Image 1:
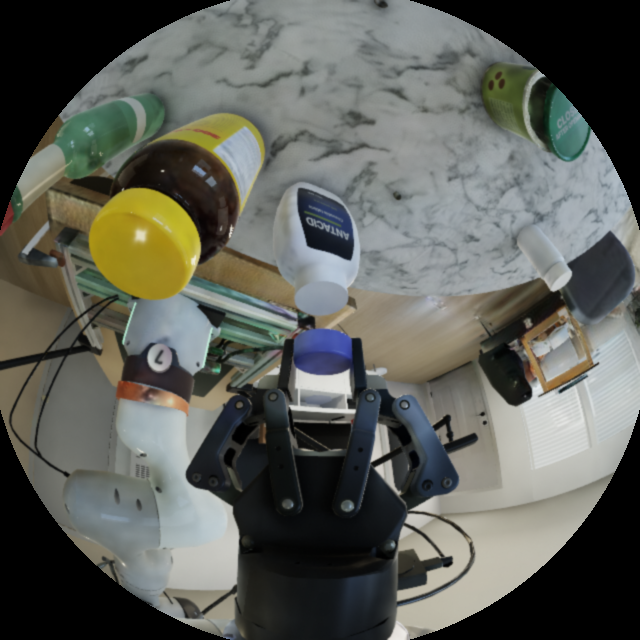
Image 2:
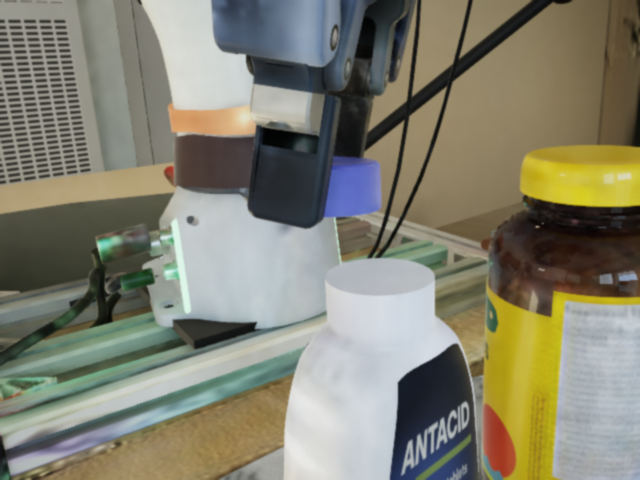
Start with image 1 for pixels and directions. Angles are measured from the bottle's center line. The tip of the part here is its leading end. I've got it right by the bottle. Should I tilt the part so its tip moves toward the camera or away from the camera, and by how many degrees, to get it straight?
Tip toward the camera, 2°

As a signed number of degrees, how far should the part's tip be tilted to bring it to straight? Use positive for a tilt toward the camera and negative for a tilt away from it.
+2°

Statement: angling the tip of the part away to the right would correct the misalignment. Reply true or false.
false

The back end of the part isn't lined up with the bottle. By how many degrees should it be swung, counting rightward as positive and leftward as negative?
+5°

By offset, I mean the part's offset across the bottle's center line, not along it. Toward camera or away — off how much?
19 mm away from the camera.

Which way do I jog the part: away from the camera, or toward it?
toward

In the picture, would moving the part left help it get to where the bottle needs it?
No

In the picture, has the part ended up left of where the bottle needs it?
Yes

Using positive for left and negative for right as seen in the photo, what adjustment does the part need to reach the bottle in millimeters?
-1 mm
